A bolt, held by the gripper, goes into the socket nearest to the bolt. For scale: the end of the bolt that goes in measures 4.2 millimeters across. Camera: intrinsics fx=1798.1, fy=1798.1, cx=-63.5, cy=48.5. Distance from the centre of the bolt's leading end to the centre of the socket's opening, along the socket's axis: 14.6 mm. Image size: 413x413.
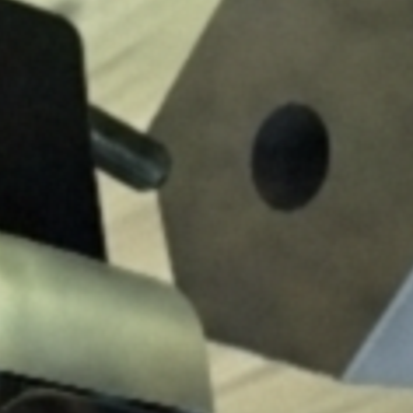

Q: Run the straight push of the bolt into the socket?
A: No. Swing the bolt's rear end 18° toward the bottom of the picture and 12° to the near side, pivoting on its leading end. Move the bolt 3.0 mm toward the top of the picture. Then slide it straight in.
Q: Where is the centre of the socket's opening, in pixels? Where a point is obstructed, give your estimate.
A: (289, 157)
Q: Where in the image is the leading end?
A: (160, 172)
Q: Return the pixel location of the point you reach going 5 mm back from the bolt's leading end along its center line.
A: (109, 145)
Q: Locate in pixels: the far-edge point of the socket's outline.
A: (251, 151)
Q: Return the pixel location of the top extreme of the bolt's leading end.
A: (171, 148)
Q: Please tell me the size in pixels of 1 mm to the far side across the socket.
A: 8.4
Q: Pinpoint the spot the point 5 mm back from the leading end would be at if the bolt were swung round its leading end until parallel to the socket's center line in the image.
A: (110, 165)
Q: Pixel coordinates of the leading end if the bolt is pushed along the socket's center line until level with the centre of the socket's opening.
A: (293, 193)
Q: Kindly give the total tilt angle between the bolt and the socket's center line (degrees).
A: 22°
